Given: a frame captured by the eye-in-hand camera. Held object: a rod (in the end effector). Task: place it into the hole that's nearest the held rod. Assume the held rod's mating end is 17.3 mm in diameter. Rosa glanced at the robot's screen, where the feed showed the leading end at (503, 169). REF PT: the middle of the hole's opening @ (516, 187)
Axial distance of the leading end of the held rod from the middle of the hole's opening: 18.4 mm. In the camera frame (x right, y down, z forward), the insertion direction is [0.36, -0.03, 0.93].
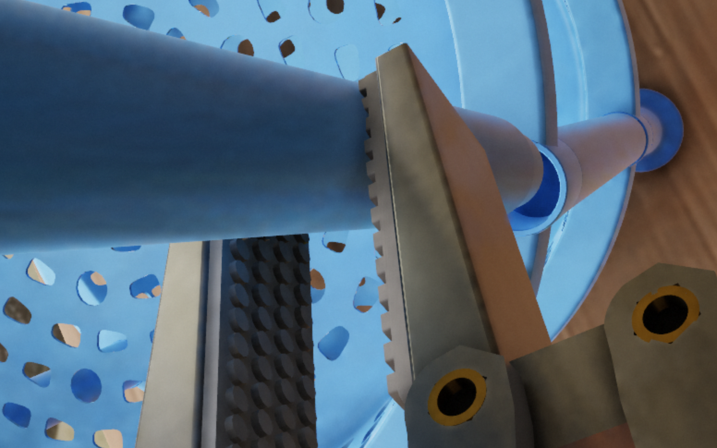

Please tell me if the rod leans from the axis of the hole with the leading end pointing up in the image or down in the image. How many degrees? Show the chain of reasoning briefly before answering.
Leading end at (503, 169)
50 mm back along its center line: (436, 163)
If it were straight, that would be at (451, 188)
The difference has a component of 24.6 px up in the image
At about 5.65 px/mm, that's 24.6 / 5.65 = 4.4 mm
Its back end leans asin(4.4 / 50) = 5° that way, so its leading end points down in the image
So: 5° down
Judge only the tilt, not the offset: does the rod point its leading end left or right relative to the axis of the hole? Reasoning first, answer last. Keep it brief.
Leading end at (503, 169)
50 mm back along its center line: (436, 163)
If it were straight, that would be at (451, 188)
The difference has a component of 15.7 px left
At about 5.57 px/mm, that's 15.7 / 5.57 = 2.8 mm
Its back end leans asin(2.8 / 50) = 3° that way, so its leading end points right
So: Right
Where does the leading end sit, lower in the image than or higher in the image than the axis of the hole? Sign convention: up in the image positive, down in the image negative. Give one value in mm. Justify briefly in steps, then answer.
Leading end at (503, 169), hole at (516, 187)
Gap along the axis ≈ 18.4 mm
Pushed straight in, it lands at (518, 163)
Its miss has a component of 23.2 px up in the image
Scale that way ≈ 4.41 px/mm
Offset = 23.2 / 4.41 = 5.3 mm
So: 5.3
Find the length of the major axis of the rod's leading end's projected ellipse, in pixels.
81
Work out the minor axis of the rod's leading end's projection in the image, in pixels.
79
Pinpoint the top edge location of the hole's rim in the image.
(516, 144)
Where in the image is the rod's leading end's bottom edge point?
(502, 210)
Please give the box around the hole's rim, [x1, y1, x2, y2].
[473, 144, 560, 229]
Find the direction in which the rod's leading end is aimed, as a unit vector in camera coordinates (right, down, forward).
[0.41, 0.06, 0.91]
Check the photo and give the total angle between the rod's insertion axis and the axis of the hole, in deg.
6
